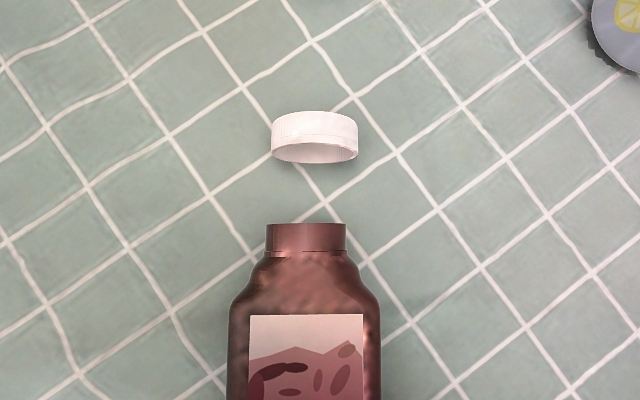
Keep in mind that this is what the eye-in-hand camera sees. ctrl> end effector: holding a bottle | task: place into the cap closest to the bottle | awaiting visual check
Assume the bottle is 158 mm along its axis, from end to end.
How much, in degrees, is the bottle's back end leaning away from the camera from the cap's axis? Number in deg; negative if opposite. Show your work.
If it were straight, the bottle would be seen about 89° from end-on
It's seen about 88° from end-on
Its back end leans 89 - 88 = 1° towards the camera, so its leading end points away from the camera
Final answer: -1
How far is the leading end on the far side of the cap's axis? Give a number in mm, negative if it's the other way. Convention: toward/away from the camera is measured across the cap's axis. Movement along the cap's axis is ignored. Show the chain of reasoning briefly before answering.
Leading end at (306, 224), cap at (314, 154)
Gap along the axis ≈ 32.9 mm
Pushed straight in, it lands at (306, 153)
Its miss has a component of 1.2 px towards the camera
Scale that way ≈ 0.52 px/mm
Offset = 1.2 / 0.52 = 2.3 mm
Final answer: -2.3
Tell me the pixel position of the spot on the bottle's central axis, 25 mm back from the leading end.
(306, 280)
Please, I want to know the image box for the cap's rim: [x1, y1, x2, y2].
[275, 143, 353, 162]
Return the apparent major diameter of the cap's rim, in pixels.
78
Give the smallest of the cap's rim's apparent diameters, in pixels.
19
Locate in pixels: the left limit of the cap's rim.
(275, 154)
